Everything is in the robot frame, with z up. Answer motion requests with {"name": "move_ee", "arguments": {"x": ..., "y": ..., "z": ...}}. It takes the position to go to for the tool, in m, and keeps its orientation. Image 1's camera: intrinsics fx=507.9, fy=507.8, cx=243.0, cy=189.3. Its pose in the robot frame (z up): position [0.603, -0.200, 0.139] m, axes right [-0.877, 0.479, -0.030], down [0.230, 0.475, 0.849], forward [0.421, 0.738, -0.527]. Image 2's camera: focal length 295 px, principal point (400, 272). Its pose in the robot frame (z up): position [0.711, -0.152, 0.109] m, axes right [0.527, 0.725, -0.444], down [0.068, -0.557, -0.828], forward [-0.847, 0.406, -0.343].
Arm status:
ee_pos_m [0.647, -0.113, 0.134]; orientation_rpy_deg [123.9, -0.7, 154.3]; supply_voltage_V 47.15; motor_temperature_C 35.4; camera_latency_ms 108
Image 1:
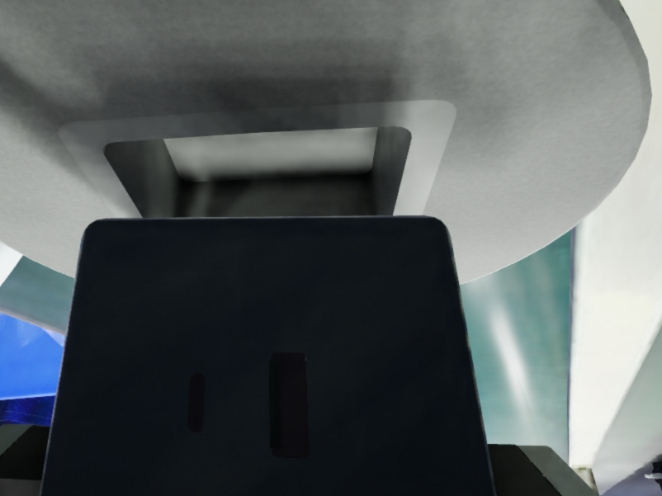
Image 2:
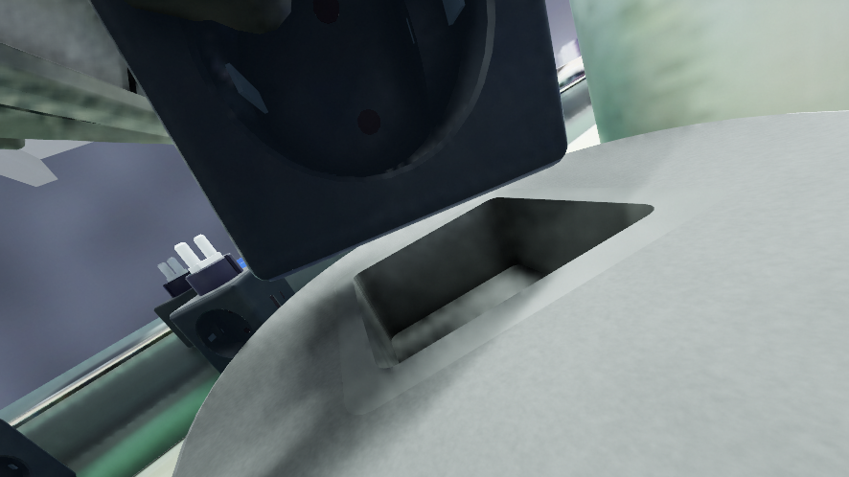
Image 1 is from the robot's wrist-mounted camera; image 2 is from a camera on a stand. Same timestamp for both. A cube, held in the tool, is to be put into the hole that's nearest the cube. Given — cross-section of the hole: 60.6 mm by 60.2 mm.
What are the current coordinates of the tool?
[0.647, -0.113, 0.134]

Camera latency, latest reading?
108 ms

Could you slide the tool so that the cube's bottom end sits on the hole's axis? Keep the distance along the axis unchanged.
{"name": "move_ee", "arguments": {"x": 0.652, "y": -0.105, "z": 0.134}}
